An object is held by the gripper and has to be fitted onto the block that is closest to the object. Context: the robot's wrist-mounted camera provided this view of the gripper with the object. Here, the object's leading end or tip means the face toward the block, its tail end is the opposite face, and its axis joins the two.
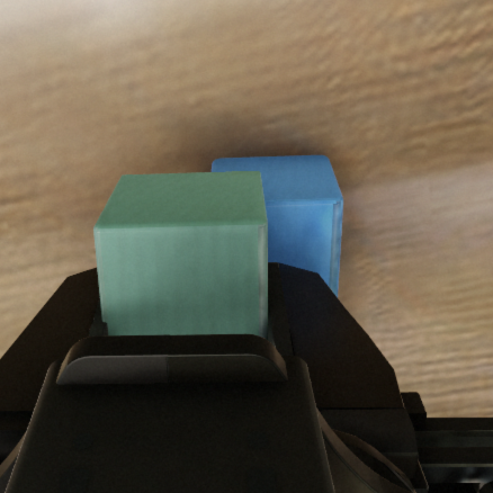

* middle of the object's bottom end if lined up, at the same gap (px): (275, 324)
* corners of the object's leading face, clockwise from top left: (120, 173), (260, 169), (261, 411), (139, 412)

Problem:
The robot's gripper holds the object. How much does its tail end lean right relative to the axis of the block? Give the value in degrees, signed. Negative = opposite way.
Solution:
1

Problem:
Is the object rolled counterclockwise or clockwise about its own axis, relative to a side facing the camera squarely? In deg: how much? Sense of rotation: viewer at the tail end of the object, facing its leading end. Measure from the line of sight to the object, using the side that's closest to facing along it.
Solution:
5 degrees counterclockwise
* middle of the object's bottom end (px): (195, 299)

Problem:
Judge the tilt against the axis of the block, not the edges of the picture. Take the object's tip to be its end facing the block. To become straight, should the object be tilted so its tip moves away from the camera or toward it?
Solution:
It should be tilted so its tip moves toward the camera.

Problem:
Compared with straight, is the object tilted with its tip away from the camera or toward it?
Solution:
It's tilted with its tip away from the camera.
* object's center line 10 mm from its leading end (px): (194, 322)
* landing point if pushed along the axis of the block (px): (195, 293)
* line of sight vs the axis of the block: 35 degrees
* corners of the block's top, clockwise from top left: (208, 202), (344, 199), (331, 416), (214, 416)
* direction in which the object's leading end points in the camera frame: [0.04, -0.32, 0.95]

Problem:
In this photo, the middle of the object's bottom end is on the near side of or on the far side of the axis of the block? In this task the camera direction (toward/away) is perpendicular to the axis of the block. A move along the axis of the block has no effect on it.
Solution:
near side

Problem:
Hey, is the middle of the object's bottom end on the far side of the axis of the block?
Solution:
no
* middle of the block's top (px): (274, 317)
